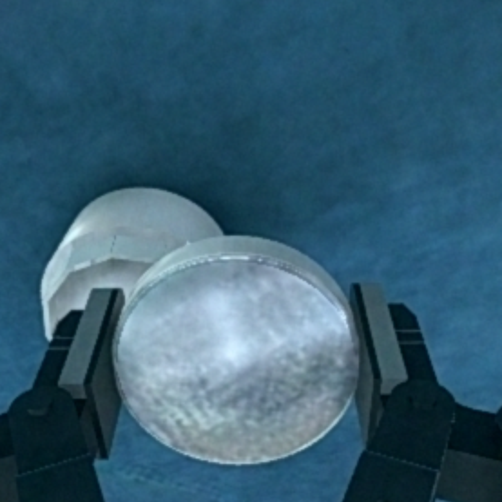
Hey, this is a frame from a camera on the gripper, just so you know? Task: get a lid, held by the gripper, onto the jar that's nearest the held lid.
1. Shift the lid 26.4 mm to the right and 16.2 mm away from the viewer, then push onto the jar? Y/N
No. That move goes the wrong way. Tilt the lid's tail end 12 deg away from the viewer, pivoting on its leading end. Move the lid 26.4 mm to the left and 16.2 mm away from the viewer. Then push it straight on.
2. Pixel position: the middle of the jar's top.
(134, 328)
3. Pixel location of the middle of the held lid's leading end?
(237, 344)
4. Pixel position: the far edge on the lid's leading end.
(220, 435)
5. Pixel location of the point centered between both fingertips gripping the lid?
(237, 322)
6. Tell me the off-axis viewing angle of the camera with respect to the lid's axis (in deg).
31 deg
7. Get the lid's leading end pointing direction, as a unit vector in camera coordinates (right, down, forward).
[0.02, -0.50, 0.87]
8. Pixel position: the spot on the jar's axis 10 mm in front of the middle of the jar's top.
(129, 354)
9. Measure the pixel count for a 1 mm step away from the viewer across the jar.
2.7
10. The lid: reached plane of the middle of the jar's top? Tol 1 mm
No
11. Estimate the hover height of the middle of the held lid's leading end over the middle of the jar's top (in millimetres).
18.0 mm
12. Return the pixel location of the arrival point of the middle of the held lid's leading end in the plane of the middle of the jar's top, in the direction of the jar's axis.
(239, 296)
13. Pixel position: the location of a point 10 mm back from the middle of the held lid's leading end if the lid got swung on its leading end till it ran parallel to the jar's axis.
(236, 374)
